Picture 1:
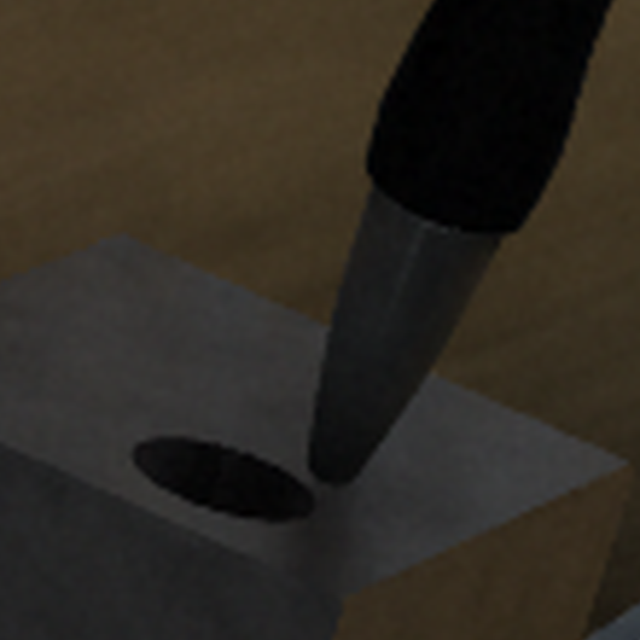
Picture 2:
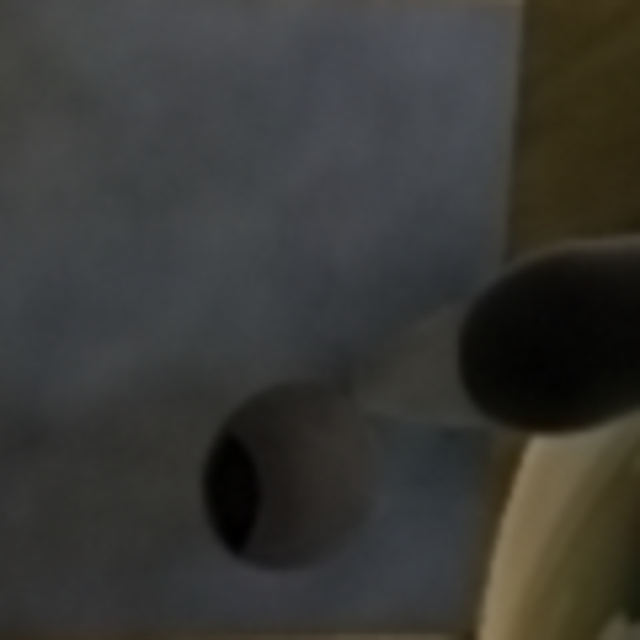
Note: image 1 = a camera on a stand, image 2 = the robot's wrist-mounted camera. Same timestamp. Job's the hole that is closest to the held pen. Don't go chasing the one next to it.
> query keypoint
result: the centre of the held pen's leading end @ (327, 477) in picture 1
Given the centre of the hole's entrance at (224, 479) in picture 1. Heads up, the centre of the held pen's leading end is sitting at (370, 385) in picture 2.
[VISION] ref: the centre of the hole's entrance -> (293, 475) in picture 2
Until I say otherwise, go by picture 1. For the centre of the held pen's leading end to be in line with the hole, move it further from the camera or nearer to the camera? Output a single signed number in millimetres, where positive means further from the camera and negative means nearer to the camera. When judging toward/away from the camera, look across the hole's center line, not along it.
-3.3
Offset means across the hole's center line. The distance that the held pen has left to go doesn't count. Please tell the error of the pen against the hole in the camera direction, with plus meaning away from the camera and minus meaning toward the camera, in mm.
+3.3 mm
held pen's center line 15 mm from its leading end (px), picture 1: (426, 238)
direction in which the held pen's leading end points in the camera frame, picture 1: [-0.37, 0.87, 0.31]
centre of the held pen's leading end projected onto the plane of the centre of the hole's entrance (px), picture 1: (323, 489)
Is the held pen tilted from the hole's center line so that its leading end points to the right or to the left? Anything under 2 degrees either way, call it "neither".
left
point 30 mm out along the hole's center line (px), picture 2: (530, 415)
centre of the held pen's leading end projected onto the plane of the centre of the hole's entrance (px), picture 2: (365, 386)
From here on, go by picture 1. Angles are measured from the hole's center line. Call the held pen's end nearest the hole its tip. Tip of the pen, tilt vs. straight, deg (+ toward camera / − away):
-2°
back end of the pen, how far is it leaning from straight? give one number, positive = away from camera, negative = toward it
-2°
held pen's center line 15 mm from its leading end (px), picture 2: (505, 353)
